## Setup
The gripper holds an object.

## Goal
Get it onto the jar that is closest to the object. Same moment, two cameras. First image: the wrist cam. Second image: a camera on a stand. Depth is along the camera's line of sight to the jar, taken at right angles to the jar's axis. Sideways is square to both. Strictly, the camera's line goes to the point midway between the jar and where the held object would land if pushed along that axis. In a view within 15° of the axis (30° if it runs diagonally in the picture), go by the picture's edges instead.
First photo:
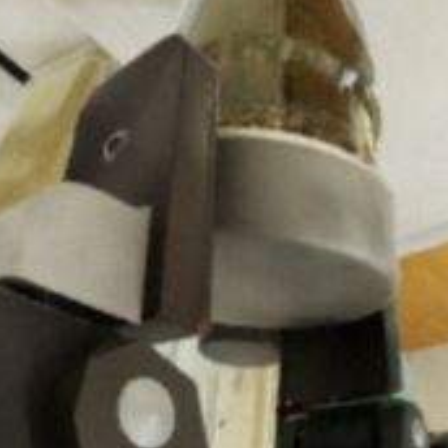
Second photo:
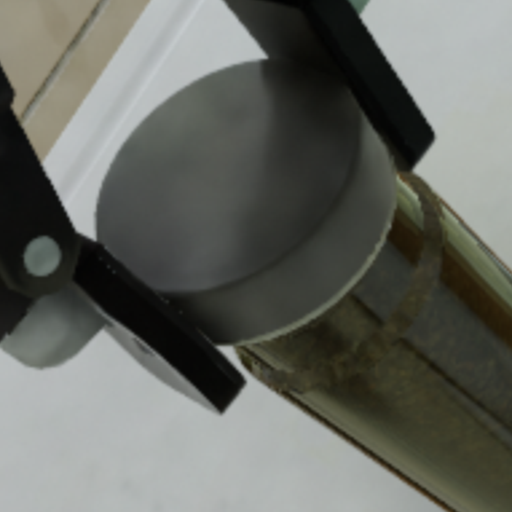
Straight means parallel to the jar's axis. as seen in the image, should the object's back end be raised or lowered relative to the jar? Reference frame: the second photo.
it should be lowered.

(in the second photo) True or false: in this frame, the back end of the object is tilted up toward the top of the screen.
True

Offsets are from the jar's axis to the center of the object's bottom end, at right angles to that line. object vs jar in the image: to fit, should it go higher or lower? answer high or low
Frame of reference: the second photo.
high

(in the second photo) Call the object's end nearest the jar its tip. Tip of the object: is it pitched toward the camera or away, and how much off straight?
Away, 4.8°

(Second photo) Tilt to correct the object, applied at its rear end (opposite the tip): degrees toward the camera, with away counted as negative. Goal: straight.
-4.8°

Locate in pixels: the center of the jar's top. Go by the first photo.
(259, 187)

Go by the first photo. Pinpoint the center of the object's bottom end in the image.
(252, 212)

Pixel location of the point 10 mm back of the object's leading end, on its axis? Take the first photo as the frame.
(246, 271)

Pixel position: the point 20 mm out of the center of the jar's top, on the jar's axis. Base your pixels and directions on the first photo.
(250, 296)

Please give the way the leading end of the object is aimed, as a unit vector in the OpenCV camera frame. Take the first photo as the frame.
[0.11, -0.86, 0.49]

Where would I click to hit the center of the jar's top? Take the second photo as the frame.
(288, 235)

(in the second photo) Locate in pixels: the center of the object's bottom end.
(264, 223)

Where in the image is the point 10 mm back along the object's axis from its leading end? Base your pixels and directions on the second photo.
(234, 185)

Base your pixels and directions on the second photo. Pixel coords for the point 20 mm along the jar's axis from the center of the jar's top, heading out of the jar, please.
(209, 168)

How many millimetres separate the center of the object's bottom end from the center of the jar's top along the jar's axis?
6 mm

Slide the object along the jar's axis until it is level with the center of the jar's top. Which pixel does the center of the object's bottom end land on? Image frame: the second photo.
(285, 241)

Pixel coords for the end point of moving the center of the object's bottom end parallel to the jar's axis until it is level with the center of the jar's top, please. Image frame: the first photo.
(255, 184)
